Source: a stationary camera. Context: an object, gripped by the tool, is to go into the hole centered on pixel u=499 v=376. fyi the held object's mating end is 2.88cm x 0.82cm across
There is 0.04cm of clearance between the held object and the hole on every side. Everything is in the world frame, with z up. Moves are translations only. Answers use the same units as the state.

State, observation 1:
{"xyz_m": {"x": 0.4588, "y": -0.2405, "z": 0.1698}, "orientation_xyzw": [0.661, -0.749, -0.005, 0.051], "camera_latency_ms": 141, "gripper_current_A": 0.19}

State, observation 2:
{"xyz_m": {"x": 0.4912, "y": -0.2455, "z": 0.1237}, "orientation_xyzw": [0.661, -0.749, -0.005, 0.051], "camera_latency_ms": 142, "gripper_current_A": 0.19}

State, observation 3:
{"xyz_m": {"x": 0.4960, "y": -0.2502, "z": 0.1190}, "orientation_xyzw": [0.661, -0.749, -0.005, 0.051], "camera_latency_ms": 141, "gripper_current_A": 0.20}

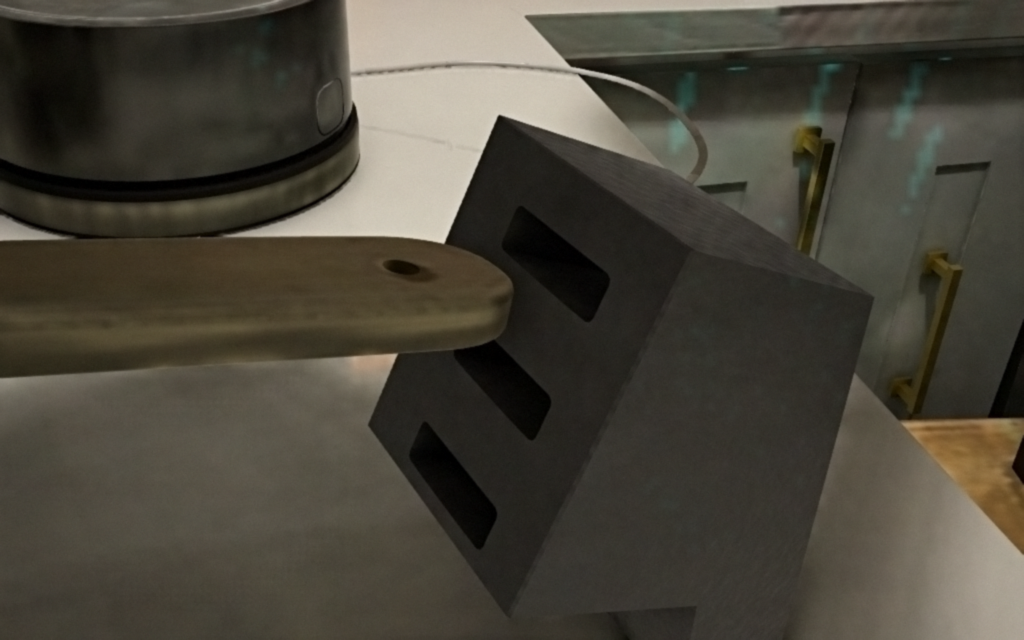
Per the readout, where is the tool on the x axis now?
0.4960

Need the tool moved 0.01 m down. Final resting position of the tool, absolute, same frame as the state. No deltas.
{"x": 0.4960, "y": -0.2502, "z": 0.1090}

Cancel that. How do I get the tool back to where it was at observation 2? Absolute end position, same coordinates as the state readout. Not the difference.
{"x": 0.4912, "y": -0.2455, "z": 0.1237}
